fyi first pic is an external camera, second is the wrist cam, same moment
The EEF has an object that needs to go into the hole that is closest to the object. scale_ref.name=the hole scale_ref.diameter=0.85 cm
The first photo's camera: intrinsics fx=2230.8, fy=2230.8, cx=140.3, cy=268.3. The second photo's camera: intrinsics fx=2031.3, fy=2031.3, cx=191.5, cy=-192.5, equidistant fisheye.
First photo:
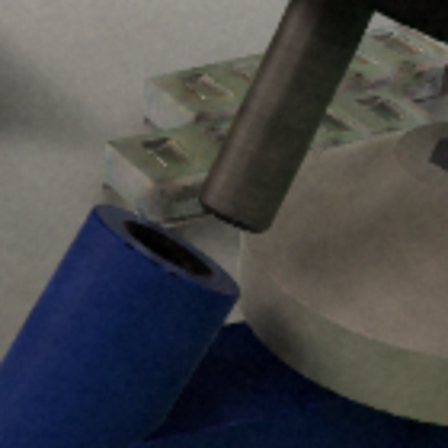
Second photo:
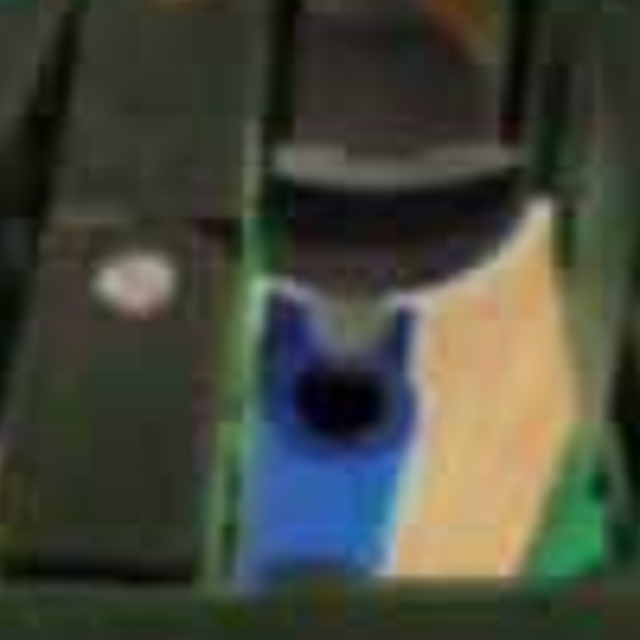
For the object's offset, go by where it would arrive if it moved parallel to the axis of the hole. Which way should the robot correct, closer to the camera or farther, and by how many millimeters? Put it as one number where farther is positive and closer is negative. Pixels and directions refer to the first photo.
-3.4 mm
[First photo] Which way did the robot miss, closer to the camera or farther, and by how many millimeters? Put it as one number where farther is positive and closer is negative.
+3.4 mm
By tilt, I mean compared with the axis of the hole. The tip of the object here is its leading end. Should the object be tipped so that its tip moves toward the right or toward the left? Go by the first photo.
Its tip should move toward the left.
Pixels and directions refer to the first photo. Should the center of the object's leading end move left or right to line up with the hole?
Left
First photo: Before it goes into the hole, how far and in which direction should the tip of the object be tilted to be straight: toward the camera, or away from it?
3° away from the camera
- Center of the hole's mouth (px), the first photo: (168, 250)
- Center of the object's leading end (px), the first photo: (229, 219)
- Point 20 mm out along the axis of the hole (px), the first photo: (269, 74)
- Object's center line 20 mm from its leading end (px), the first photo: (317, 36)
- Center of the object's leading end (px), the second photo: (347, 331)
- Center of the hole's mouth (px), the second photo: (337, 400)
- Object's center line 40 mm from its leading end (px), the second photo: (367, 48)
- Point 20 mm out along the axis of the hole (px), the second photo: (367, 273)
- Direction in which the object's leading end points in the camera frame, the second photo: [0.01, 0.81, 0.59]
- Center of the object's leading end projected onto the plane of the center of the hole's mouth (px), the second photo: (340, 362)
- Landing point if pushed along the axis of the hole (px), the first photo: (204, 262)
